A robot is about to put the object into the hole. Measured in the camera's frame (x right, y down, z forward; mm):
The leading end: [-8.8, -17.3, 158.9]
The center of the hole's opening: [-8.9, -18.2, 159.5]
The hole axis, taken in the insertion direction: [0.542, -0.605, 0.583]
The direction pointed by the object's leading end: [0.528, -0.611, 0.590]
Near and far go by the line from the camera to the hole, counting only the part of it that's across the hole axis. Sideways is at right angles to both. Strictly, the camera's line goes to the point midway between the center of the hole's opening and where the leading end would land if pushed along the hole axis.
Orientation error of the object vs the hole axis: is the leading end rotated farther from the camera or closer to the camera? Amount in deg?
farther, 1°
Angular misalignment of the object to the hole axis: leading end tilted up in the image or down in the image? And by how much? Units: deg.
up, 1°
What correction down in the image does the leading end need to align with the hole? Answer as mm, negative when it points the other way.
-0.6
